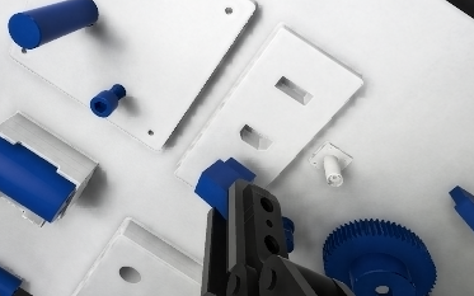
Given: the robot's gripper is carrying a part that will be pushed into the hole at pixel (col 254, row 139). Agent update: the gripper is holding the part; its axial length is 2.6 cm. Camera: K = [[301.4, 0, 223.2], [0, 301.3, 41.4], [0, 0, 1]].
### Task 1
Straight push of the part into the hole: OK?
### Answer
Not yet. Swing the part's rear end 22° to the right and 10° further from the camera, pivoting on its leading end. Move the part 5 mm to the right and 12 mm nearer to the camera. Then guide it straight in.
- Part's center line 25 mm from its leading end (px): [216, 194]
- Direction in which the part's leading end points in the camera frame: [0.51, -0.06, 0.86]
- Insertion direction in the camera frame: [0.18, -0.30, 0.93]
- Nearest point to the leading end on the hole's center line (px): [252, 155]
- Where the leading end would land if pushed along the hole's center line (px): [243, 155]
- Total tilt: 24°
